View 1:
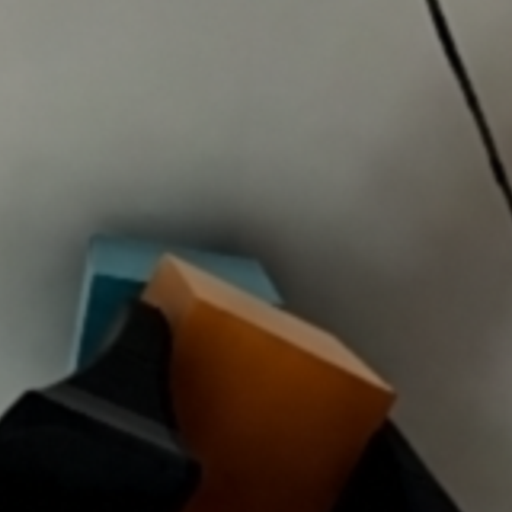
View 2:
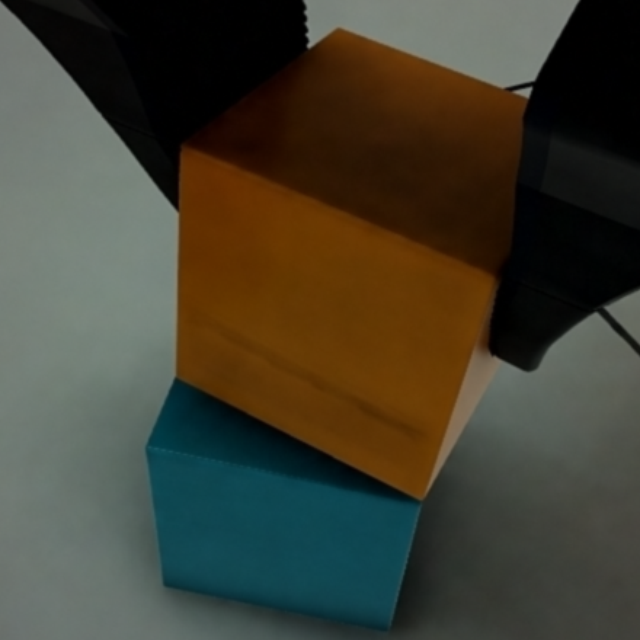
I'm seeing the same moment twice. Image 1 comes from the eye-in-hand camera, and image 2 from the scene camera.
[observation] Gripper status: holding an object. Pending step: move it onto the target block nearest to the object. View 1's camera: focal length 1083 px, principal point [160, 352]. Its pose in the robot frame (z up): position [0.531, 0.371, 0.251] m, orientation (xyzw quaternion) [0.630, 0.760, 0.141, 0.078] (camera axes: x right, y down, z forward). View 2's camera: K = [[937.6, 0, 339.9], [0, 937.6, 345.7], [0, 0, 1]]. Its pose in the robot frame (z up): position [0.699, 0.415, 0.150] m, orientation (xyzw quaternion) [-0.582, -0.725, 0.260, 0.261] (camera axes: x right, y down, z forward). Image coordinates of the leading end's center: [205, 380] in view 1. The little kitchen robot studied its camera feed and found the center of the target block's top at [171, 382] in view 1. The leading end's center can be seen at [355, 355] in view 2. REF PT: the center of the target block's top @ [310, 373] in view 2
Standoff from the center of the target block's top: 3.1 mm
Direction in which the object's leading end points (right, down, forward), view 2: [-0.14, 0.71, 0.69]
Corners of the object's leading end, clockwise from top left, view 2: [304, 241], [518, 335], [421, 503], [172, 378]
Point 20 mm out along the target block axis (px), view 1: [178, 417]
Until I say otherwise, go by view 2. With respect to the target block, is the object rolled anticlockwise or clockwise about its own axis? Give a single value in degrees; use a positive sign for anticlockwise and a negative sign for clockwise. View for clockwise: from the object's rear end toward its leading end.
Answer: -17
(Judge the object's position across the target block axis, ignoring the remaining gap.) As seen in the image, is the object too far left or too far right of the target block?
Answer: Too far right
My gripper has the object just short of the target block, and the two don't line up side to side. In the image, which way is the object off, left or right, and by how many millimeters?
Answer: Right, 6.7 mm
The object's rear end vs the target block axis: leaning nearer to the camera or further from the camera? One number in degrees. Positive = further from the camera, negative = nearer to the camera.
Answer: 3
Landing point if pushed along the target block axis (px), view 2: [354, 368]
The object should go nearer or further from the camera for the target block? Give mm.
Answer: Nearer, 2.0 mm.
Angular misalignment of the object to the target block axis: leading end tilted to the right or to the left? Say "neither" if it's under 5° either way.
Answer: neither
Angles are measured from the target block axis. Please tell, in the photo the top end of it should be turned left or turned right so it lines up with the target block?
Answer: left
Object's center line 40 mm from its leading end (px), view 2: [404, 131]
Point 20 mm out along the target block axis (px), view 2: [318, 279]
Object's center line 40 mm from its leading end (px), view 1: [243, 449]
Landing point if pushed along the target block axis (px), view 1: [203, 375]
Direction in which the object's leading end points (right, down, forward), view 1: [-0.12, -0.27, 0.96]
